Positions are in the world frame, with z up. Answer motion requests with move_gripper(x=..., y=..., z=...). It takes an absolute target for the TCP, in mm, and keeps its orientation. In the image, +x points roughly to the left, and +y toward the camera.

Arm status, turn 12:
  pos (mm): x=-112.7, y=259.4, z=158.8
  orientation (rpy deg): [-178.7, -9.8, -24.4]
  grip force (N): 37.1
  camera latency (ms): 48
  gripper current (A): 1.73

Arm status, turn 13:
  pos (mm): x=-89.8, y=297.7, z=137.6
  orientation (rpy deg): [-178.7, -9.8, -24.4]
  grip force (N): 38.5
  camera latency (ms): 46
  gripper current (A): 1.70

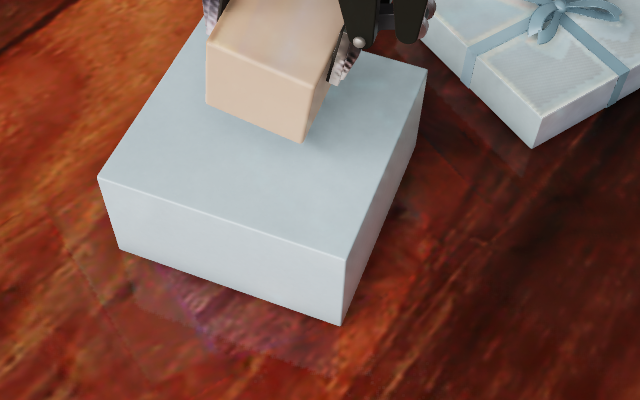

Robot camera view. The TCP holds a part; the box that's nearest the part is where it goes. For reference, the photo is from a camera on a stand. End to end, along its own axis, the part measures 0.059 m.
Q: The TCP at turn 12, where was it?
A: x=-112.7, y=259.4, z=158.8
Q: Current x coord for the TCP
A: -89.8 mm
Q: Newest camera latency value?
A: 46 ms
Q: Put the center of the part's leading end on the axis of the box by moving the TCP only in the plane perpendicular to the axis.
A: move_gripper(x=-86.8, y=297.2, z=137.6)
